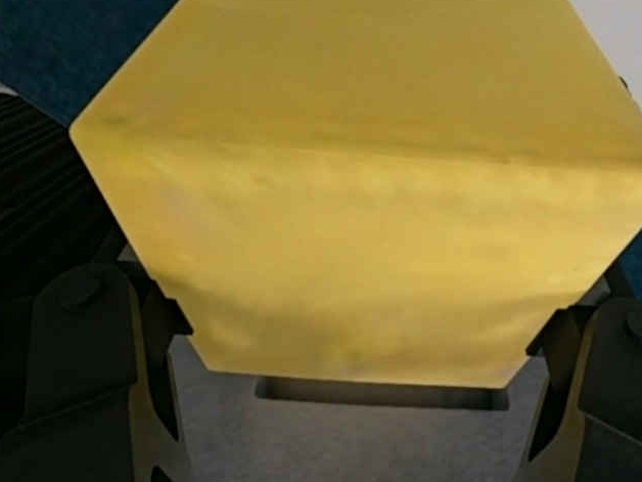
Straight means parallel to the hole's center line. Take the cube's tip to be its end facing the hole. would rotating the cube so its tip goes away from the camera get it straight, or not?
yes
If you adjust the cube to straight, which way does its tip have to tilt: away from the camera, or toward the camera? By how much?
Away from the camera, 8.0 degrees
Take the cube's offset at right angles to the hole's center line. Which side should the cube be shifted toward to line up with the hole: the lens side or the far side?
the far side
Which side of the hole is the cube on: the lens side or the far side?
the lens side
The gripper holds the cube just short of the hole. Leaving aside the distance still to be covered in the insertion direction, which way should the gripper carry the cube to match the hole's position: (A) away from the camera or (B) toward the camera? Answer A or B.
A
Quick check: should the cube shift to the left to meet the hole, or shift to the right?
It should shift to the right.
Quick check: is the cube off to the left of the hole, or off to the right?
It's off to the left.
